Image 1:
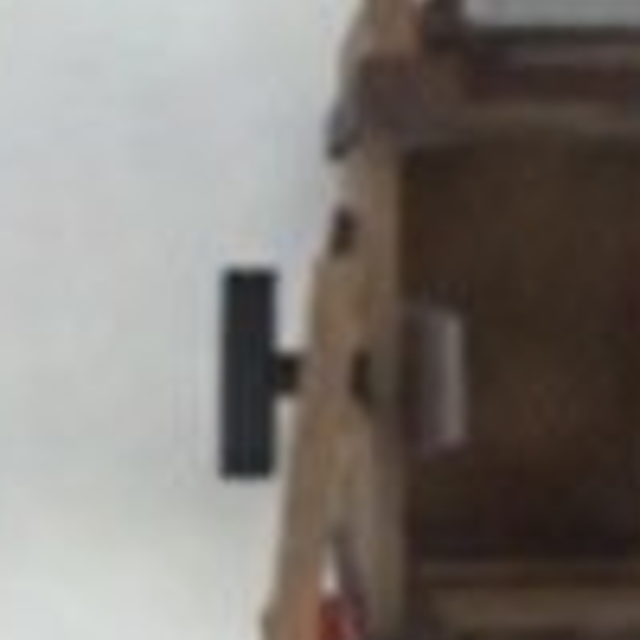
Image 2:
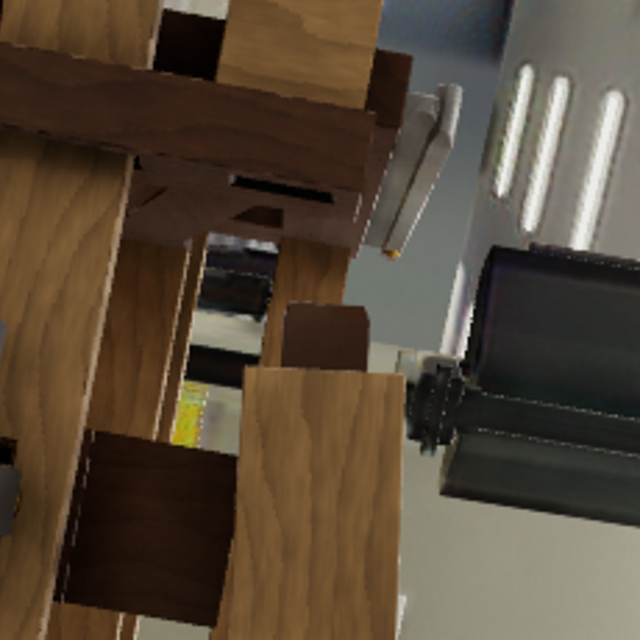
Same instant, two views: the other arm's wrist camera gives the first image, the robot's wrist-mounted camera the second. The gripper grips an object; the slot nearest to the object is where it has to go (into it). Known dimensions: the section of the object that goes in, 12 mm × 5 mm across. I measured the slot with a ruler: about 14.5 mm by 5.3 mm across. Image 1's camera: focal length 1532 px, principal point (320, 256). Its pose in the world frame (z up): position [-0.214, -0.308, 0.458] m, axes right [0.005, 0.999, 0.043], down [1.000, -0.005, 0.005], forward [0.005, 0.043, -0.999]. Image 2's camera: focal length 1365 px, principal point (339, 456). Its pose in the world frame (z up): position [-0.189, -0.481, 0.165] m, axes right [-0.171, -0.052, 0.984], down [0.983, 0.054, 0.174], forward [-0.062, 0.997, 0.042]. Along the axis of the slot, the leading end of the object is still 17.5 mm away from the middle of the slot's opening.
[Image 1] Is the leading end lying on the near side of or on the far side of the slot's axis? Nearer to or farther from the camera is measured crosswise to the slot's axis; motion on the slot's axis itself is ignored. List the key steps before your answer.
Image 1: leading end at (345, 211), slot at (390, 122)
Image 2: leading end at (327, 306), slot at (282, 189)
Let g be the gap along the axis, d the offset away from image 1's camera, and s the offset to the right in image 1
s ≈ -9.0 mm
In image 1 it looks 16.6 mm out along the axis: 1.0 g + 0.08 d = 16.6
In image 2 it looks 9.0 mm across the axis (right is positive): -0.99 d + 0.11 s = 9.0
Solving: g = 17.4 mm, d = -10.1 mm
Final answer: Near side

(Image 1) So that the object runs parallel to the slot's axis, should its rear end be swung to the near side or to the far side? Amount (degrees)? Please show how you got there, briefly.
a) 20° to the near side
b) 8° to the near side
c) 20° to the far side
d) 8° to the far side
If it were straight, the object would be seen about 89° from end-on
It's seen about 81° from end-on
Its rear end leans 89 - 81 = 8° to the near side, so its leading end points to the far side
Final answer: d

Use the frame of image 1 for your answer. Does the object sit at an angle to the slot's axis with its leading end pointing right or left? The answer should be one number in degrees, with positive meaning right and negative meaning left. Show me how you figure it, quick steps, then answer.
Leading end at (345, 211)
50 mm back along its center line: (311, 474)
If it were straight, that would be at (348, 473)
The difference has a component of 35.7 px left
At about 5.31 px/mm, that's 35.7 / 5.31 = 6.7 mm
Its rear end leans asin(6.7 / 50) = 8° that way, so its leading end points right
Final answer: 8

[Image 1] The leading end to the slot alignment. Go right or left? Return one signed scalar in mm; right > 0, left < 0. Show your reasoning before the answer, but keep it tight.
Leading end at (345, 211), slot at (390, 122)
Gap along the axis ≈ 17.5 mm
Pushed straight in, it lands at (343, 119)
Its miss has a component of 46.7 px left
Scale that way ≈ 5.18 px/mm
Offset = 46.7 / 5.18 = 9.0 mm
Final answer: 9.0

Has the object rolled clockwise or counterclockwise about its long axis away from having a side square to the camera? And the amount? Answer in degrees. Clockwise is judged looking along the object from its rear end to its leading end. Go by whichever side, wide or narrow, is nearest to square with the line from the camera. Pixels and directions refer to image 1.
Can't tell exactly from this view: probably between 16° clockwise and 31° counterclockwise. I'd look again from closer, or from another side.
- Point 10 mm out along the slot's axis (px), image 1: (391, 173)
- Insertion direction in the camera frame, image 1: [-0.01, -1.00, -0.01]
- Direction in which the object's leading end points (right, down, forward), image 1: [0.13, -0.98, 0.12]
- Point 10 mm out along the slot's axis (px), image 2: (270, 256)
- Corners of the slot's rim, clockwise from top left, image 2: (233, 175), (331, 194), (330, 203), (234, 185)
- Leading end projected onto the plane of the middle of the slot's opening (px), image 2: (348, 185)

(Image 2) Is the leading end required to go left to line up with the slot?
Yes
